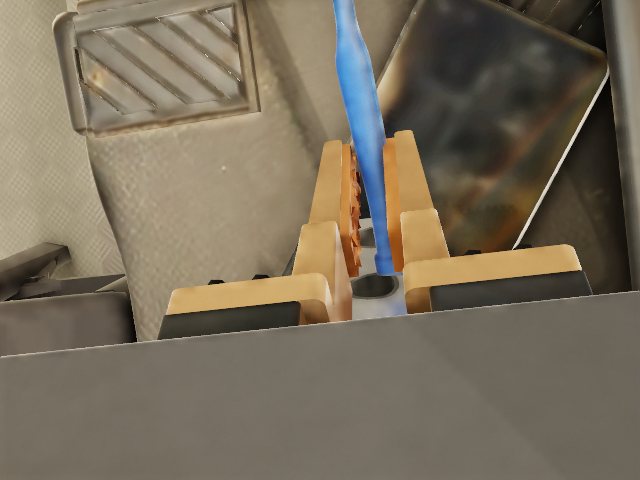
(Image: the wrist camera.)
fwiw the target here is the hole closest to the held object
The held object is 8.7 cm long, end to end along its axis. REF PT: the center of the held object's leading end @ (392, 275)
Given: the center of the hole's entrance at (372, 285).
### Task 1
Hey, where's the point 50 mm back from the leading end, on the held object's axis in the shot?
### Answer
(364, 127)
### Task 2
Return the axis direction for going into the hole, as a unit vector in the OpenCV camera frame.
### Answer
[0.19, 0.78, 0.60]
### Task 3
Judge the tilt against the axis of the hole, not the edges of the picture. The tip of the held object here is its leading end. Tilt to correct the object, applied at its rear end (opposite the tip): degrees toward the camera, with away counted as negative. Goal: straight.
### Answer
-5°
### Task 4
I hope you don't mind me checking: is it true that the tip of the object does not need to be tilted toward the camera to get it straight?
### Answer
No
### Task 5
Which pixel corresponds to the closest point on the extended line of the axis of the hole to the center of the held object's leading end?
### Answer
(370, 273)
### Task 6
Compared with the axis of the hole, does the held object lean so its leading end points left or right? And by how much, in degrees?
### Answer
right, 1 degree
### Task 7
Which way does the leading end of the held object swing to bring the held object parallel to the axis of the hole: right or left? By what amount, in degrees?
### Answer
left, 1 degree
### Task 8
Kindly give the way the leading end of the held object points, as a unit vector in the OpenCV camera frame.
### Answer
[0.20, 0.72, 0.66]
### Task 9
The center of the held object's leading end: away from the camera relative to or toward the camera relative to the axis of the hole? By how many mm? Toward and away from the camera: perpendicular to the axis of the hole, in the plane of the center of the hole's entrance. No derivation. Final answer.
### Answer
toward, 2.5 mm
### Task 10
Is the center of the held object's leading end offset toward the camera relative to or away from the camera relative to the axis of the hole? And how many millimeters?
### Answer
toward, 2.5 mm
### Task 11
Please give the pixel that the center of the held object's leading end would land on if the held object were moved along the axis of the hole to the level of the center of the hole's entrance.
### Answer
(394, 287)
